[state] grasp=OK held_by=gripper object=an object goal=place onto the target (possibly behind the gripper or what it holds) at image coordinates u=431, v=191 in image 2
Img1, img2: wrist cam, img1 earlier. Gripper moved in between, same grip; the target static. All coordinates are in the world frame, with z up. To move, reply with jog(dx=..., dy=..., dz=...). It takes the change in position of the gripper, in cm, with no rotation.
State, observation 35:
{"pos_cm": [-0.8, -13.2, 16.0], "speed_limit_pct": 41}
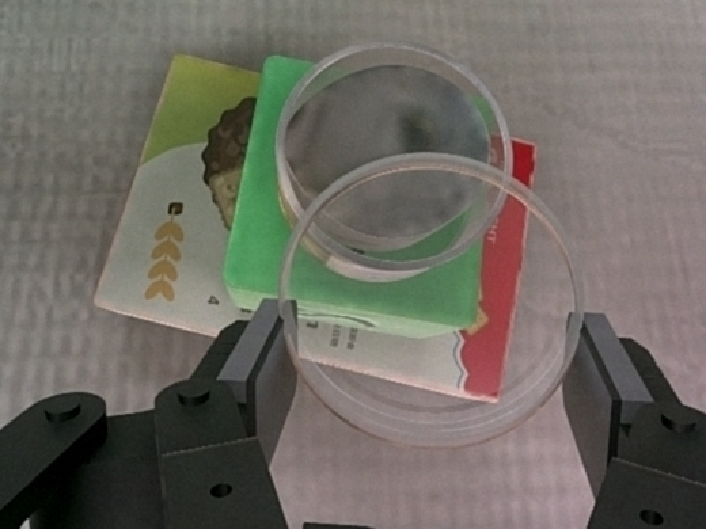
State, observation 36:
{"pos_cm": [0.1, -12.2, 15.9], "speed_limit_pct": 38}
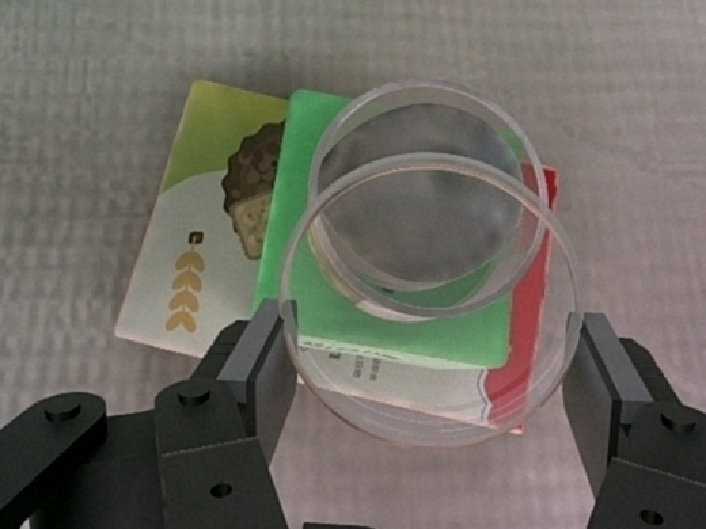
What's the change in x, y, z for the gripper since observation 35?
[0.9, 1.0, -0.1]
